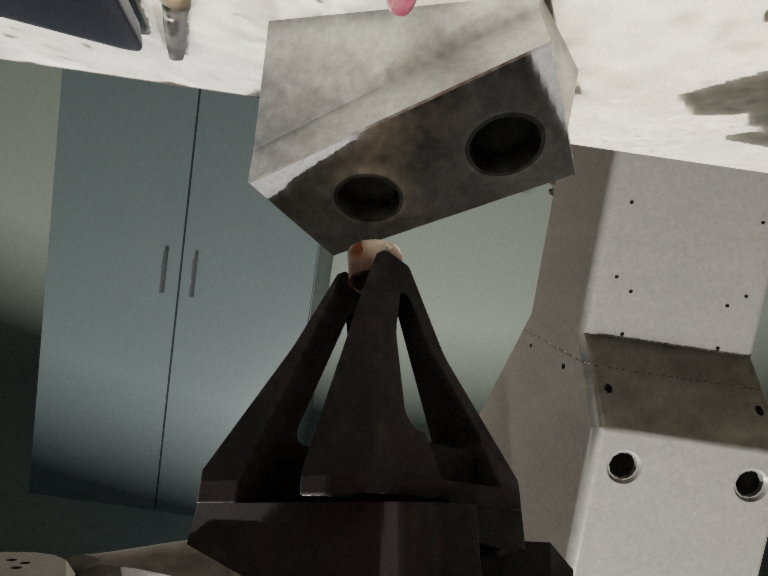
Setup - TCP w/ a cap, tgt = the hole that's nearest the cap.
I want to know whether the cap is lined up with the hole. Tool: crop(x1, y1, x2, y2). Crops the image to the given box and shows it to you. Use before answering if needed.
crop(290, 130, 440, 280)
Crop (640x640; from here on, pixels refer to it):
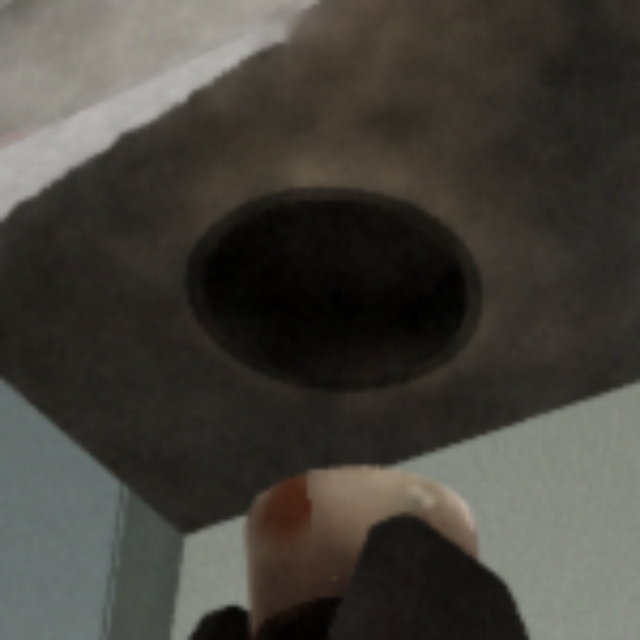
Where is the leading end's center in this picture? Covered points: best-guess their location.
(361, 526)
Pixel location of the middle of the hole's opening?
(336, 296)
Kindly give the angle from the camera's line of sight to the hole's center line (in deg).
49 deg
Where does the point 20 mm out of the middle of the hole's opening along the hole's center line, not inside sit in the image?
(338, 476)
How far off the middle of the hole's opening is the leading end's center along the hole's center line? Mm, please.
24 mm
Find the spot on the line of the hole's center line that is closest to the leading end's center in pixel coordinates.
(338, 519)
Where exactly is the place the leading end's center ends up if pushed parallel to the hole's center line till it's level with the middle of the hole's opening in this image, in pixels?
(357, 303)
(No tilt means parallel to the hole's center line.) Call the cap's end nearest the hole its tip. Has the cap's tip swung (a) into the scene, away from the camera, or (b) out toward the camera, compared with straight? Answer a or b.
b
